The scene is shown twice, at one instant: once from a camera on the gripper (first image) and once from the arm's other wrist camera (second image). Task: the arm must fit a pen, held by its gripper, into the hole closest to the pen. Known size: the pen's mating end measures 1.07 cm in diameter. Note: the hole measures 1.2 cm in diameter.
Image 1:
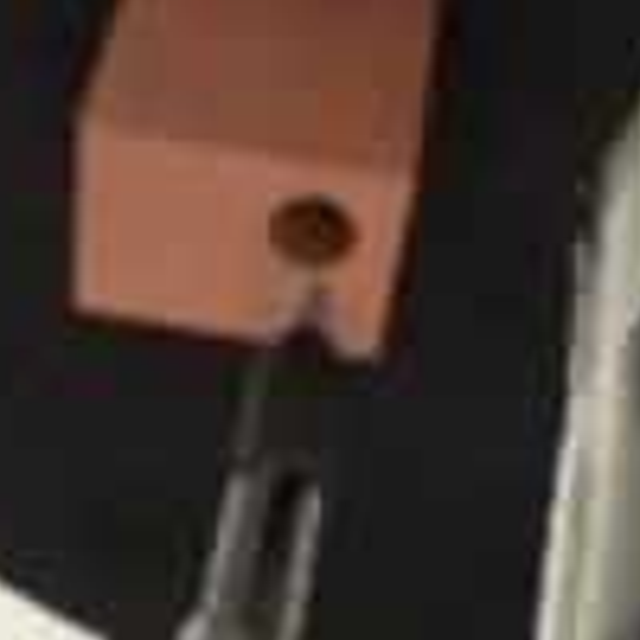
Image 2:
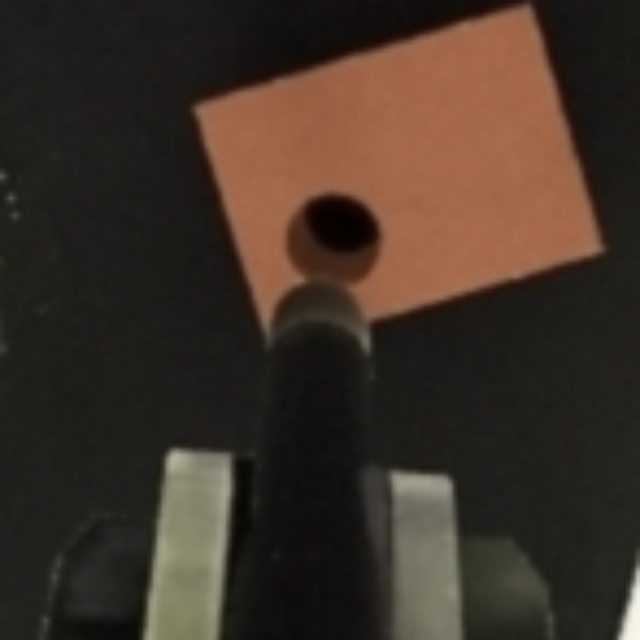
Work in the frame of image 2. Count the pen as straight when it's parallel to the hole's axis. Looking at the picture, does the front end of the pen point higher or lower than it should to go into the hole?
higher
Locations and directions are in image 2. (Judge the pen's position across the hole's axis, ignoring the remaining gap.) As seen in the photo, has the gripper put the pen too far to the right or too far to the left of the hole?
It has put it too far to the left.
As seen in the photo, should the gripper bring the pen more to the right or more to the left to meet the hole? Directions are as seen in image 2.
It should bring it more to the right.
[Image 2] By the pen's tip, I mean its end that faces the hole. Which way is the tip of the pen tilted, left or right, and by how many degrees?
Left, 2 degrees
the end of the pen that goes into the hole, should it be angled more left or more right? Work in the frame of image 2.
right
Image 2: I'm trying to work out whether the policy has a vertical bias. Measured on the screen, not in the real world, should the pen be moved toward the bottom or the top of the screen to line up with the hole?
Top
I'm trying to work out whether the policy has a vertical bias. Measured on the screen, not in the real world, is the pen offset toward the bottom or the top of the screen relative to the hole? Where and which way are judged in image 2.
Bottom
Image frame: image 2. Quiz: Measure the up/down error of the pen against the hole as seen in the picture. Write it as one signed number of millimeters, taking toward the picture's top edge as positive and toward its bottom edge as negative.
-4.1 mm
